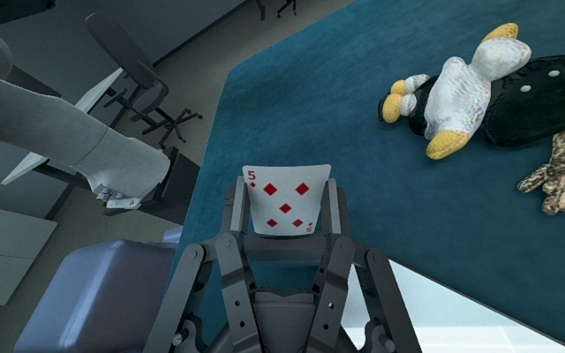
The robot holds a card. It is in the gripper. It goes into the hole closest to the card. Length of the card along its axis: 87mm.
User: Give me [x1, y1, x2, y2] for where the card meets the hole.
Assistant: [200, 150, 330, 280]
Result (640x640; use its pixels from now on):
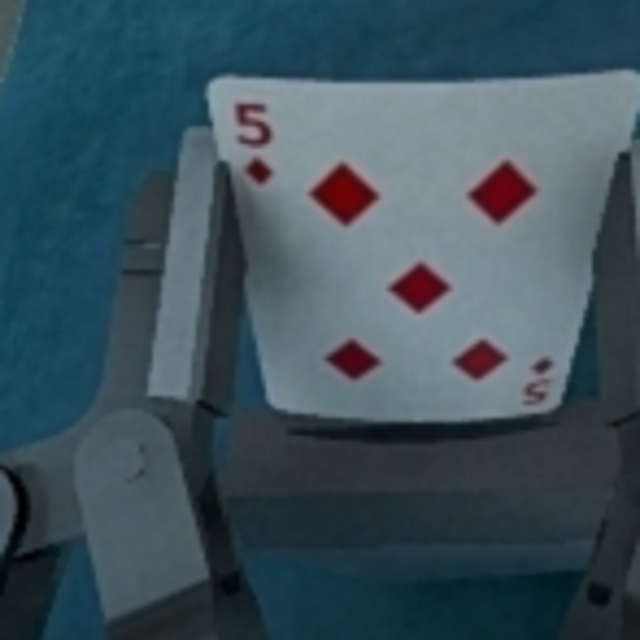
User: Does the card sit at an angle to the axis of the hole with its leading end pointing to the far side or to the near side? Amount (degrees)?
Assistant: 0°
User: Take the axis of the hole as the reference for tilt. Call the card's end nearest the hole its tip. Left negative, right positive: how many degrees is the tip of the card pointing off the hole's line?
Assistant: -4°
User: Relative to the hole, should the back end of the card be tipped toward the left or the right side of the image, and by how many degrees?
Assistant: Toward the left side, 4 degrees
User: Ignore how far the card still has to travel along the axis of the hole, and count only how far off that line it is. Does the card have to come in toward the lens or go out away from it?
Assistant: out
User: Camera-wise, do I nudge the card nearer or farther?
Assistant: farther
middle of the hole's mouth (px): (423, 433)
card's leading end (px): (414, 415)
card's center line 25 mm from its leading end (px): (417, 344)
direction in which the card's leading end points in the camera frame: [-0.01, 0.70, 0.71]
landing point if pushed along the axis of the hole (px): (417, 444)
